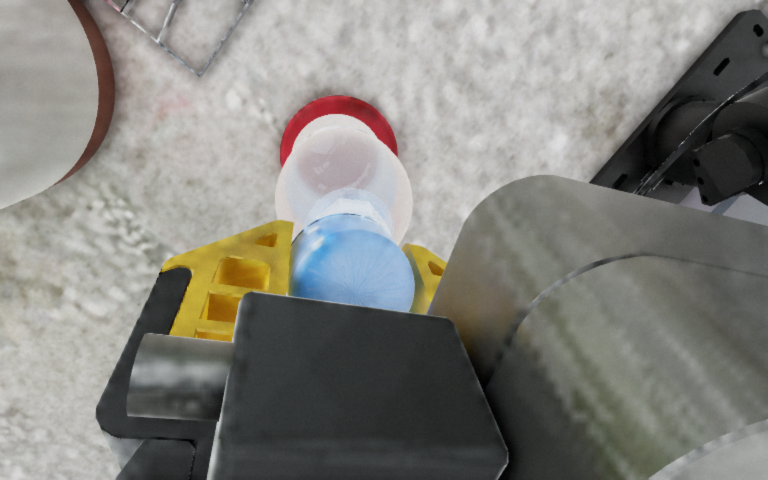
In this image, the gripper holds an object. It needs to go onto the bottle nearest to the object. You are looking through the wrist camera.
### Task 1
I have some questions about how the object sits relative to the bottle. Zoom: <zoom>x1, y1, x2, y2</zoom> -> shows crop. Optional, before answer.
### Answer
<zoom>230, 160, 450, 380</zoom>
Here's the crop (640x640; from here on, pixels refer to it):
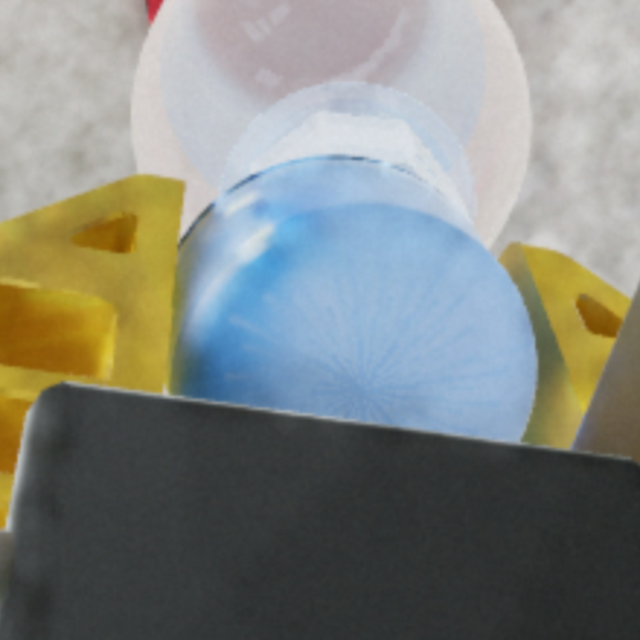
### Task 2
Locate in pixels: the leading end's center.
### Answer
[328, 318]
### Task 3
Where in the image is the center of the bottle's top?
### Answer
[355, 256]
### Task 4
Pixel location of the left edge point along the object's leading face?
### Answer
[156, 348]
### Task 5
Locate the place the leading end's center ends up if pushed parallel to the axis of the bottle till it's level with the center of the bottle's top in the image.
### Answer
[320, 243]
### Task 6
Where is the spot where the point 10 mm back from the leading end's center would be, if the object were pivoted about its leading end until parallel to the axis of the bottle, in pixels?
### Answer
[332, 359]
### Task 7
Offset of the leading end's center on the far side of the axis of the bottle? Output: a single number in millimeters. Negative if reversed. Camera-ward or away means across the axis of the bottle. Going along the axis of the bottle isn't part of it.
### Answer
-2.1
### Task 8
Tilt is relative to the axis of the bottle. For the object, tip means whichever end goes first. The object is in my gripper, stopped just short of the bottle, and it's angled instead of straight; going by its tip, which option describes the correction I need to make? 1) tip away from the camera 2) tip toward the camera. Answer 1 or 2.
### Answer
2
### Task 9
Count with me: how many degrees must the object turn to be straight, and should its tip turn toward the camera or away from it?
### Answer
2 degrees, toward the camera.
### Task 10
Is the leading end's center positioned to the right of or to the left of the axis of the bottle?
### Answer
left
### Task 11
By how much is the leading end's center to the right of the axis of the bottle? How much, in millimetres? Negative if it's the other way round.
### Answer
-3.6
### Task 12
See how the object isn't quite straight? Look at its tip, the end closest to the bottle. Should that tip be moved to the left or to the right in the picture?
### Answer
Right
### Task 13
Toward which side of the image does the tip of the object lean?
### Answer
Left
